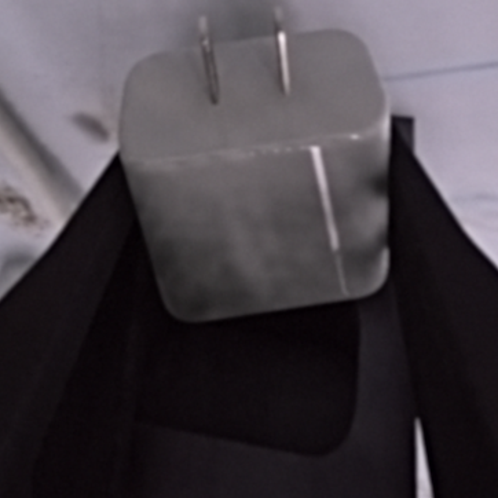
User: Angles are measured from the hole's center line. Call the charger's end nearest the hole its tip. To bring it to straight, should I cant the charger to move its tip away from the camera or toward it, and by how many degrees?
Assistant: Tip away from the camera, 4°

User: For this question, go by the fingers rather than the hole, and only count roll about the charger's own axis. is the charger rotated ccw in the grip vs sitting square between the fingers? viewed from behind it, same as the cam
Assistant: yes

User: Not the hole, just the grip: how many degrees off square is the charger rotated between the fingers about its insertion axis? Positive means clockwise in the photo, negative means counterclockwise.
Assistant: -6°

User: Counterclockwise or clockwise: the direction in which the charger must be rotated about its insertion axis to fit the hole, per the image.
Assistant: clockwise

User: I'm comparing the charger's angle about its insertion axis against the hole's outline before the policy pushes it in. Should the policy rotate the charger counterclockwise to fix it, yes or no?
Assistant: No.

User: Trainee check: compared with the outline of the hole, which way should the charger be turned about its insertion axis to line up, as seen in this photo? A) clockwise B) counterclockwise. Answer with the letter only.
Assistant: A

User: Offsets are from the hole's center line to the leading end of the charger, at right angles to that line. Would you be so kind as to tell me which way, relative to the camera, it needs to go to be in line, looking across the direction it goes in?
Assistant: Toward the camera

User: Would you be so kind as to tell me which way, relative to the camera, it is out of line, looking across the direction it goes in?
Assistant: Away from the camera

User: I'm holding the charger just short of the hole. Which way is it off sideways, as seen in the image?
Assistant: Right.

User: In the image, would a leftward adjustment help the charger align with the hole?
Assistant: Yes

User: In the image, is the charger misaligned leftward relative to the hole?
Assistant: No
